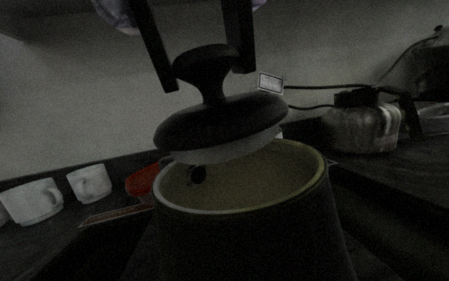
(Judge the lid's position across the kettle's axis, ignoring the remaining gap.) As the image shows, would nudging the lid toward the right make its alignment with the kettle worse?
No
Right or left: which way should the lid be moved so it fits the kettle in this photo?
right
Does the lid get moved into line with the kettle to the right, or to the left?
right
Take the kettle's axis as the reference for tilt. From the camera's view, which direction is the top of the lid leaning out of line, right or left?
Left
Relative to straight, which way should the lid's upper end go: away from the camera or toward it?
Its upper end should go away from the camera.
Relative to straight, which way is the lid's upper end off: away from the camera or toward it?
Its upper end is off toward the camera.
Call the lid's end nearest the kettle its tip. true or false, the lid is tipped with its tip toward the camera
false
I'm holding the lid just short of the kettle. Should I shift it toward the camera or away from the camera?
I should shift it toward the camera.
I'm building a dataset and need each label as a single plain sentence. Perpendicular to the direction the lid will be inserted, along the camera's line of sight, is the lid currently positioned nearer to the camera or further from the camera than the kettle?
It is positioned further from the camera.
